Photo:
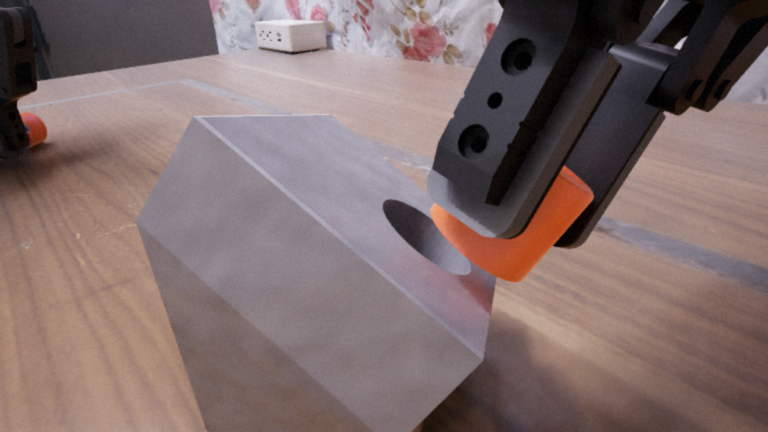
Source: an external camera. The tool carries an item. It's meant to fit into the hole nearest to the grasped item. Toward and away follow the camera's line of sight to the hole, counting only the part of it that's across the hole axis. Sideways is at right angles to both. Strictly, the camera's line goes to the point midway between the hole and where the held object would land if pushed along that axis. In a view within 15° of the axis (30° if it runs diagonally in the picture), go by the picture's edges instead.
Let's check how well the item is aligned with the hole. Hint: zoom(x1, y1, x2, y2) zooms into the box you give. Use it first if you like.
zoom(370, 150, 620, 400)
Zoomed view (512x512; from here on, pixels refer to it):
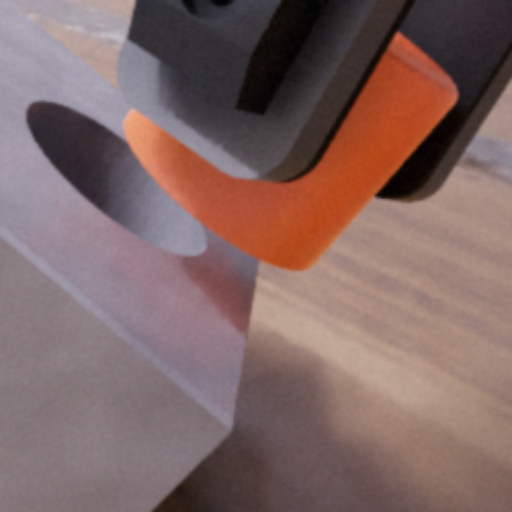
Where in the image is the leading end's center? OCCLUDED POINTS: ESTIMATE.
(218, 187)
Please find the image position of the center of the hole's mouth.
(117, 174)
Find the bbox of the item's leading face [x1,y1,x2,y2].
[122, 112, 313, 271]
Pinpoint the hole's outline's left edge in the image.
(33, 102)
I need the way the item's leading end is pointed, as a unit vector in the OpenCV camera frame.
[-0.54, 0.76, 0.37]
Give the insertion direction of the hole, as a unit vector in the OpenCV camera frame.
[-0.58, 0.74, 0.33]
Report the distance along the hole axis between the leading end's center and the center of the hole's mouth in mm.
9 mm
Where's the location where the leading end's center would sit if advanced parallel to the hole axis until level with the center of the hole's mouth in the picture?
(171, 240)
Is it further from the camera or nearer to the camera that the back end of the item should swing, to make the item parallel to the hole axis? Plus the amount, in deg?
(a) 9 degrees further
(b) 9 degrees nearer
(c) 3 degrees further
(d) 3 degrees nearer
c
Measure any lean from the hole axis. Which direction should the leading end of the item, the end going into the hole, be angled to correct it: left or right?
left
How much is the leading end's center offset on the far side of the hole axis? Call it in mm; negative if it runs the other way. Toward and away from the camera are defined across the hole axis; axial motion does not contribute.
-6
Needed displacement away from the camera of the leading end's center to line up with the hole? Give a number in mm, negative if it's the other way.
6
